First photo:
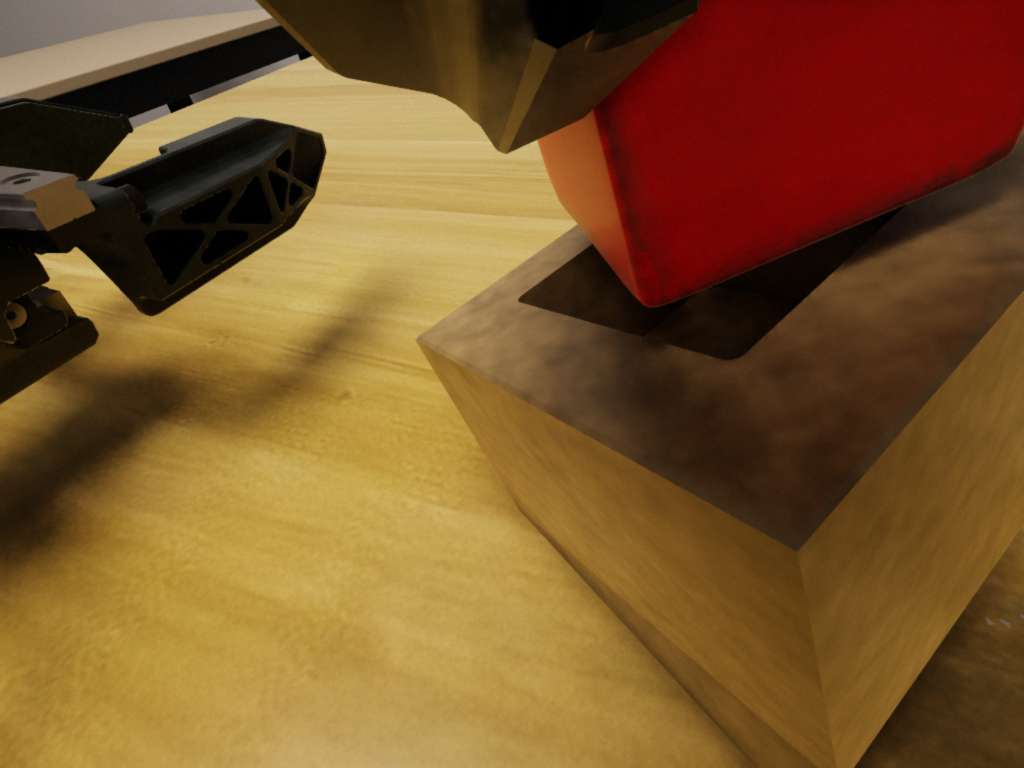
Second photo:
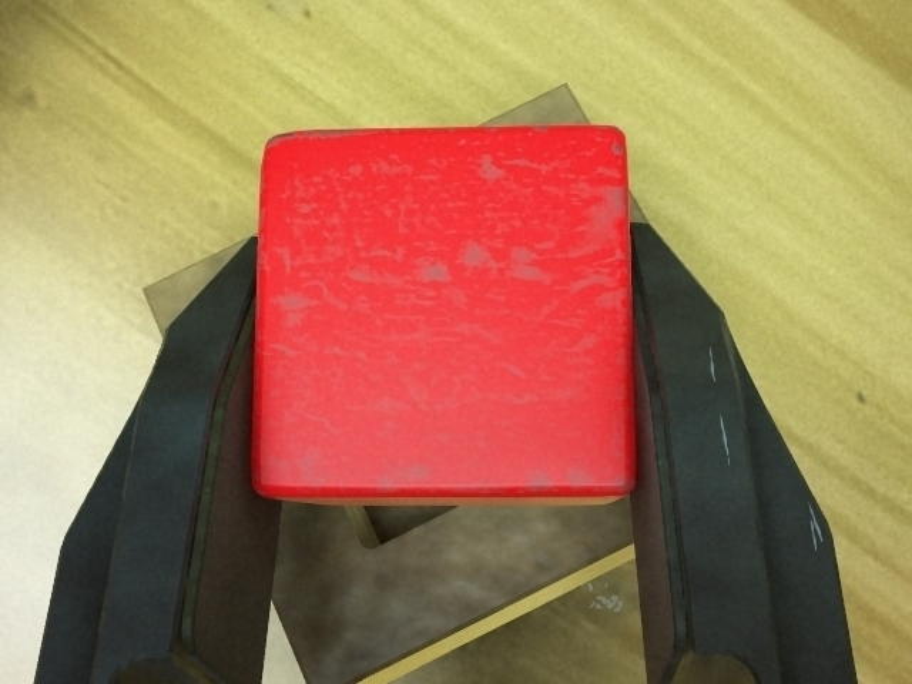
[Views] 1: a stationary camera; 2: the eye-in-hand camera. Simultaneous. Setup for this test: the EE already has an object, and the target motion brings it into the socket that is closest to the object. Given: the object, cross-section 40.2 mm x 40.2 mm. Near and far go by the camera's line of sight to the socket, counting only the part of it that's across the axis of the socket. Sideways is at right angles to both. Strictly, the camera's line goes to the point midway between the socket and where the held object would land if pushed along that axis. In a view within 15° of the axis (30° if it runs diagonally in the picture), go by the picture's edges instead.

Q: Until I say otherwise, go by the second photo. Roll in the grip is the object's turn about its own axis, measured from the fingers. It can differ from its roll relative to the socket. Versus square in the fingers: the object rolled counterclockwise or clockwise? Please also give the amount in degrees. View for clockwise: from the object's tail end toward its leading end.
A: 1 degree clockwise

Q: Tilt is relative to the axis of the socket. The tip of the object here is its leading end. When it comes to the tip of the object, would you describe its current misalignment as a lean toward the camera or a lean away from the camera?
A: Away

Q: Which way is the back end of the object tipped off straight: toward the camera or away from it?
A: The back end is tipped toward the camera.

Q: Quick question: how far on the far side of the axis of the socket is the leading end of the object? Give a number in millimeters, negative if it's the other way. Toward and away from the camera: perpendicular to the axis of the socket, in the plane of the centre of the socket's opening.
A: -3.4

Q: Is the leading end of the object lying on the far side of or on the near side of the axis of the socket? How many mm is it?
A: 3.4 mm to the near side

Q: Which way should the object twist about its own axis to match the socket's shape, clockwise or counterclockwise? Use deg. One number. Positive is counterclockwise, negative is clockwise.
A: 26
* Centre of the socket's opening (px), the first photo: [699, 243]
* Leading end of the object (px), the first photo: [731, 185]
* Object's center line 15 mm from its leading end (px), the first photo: [719, 63]
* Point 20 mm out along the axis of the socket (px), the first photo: [666, 98]
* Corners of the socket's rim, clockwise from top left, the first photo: [514, 300], [680, 179], [945, 168], [734, 363]
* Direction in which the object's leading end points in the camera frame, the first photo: [0.35, 0.71, 0.61]
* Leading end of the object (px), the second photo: [463, 362]
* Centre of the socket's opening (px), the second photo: [433, 364]
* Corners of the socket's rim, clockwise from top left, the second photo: [254, 308], [495, 190], [623, 424], [364, 553]
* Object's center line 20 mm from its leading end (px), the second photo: [454, 337]
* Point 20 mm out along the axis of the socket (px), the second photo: [415, 325]
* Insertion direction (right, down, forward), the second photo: [0.10, 0.27, 0.96]
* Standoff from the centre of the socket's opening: 6.6 mm
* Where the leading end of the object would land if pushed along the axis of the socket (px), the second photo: [467, 374]
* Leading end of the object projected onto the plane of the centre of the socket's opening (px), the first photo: [739, 231]

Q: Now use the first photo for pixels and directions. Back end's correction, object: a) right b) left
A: b

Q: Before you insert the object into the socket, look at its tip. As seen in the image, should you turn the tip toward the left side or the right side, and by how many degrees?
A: The right side, 4 degrees
